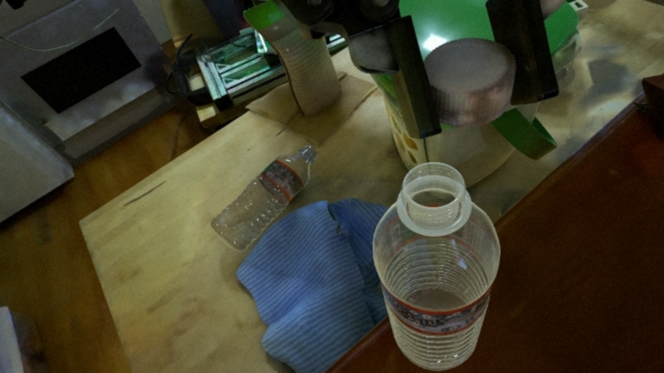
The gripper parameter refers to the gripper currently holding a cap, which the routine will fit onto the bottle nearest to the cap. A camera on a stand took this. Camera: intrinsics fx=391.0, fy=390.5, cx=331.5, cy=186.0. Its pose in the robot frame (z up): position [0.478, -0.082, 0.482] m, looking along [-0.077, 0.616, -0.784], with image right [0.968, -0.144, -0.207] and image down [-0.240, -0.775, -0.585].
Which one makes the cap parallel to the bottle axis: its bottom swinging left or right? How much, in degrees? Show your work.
Bottom at (464, 97)
10 mm back along its center line: (466, 75)
If it were straight, that would be at (466, 75)
The difference has a component of 0.1 px right
At about 3.12 px/mm, that's 0.1 / 3.12 = 0.0 mm
Its rear end leans asin(0.0 / 10) = 0° that way
Answer: 0 degrees
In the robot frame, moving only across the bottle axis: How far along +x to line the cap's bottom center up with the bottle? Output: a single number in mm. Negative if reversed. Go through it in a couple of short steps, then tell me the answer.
Move right ≈ -10.4 mm, along [0.94, -0.34, 0.00]
Move farther from the camera ≈ -14.7 mm, along [0.34, 0.94, 0.00]
x: -10.4 × 0.94 + -14.7 × 0.34 = -14.8 mm
Answer: -14.8
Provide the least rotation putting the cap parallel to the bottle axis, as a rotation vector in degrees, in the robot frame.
[-1, 0, 0]
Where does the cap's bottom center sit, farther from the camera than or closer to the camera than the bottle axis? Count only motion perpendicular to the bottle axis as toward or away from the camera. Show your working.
Bottom at (464, 97), bottle at (433, 185)
Gap along the axis ≈ 34.0 mm
Pushed straight on, it lands at (460, 158)
Its miss has a component of 27.5 px farther from the camera
Scale that way ≈ 1.88 px/mm
Offset = 27.5 / 1.88 = 14.6 mm
Answer: Farther
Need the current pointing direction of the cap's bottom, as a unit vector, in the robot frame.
[0.00, 0.01, -1.00]
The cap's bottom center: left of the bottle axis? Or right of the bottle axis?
Right
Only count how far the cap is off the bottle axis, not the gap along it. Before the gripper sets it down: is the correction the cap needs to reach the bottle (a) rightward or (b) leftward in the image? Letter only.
b
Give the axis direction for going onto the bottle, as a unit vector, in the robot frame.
[0.00, 0.00, -1.00]
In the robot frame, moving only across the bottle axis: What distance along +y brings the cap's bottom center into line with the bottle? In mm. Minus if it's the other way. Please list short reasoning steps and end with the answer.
Move right ≈ -10.4 mm, along [0.94, -0.34, 0.00]
Move farther from the camera ≈ -14.7 mm, along [0.34, 0.94, 0.00]
y: -10.4 × -0.34 + -14.7 × 0.94 = -10.3 mm
Answer: -10.3
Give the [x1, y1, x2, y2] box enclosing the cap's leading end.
[421, 70, 510, 128]
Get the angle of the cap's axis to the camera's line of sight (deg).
47 degrees
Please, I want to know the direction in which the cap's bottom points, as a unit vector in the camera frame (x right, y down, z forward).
[0.21, 0.57, 0.79]
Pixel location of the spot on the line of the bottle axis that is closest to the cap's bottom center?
(432, 127)
